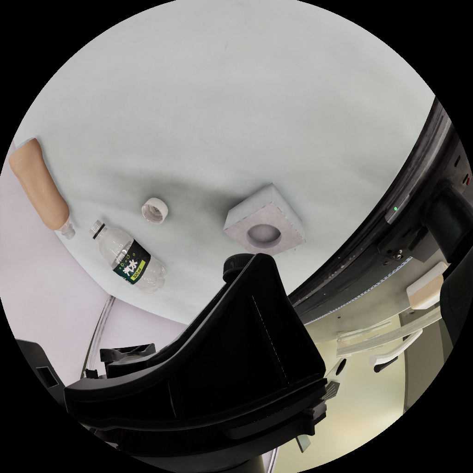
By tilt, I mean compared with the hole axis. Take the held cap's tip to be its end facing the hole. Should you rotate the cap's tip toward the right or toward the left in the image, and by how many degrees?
Toward the right, 8°
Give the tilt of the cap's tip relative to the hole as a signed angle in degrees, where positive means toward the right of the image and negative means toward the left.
-8°
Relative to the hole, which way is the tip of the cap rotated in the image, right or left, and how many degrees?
Left, 8 degrees
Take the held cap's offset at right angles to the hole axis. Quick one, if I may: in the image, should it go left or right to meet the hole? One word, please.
right
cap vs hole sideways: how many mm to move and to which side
13.1 mm, right
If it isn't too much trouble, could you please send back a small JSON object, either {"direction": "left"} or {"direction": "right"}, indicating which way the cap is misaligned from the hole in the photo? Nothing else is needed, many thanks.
{"direction": "left"}
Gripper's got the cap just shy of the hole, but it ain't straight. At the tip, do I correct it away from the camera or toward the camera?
Away
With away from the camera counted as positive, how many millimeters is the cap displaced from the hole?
-11.2 mm
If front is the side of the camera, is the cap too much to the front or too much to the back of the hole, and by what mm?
Too much to the front, 11.2 mm.
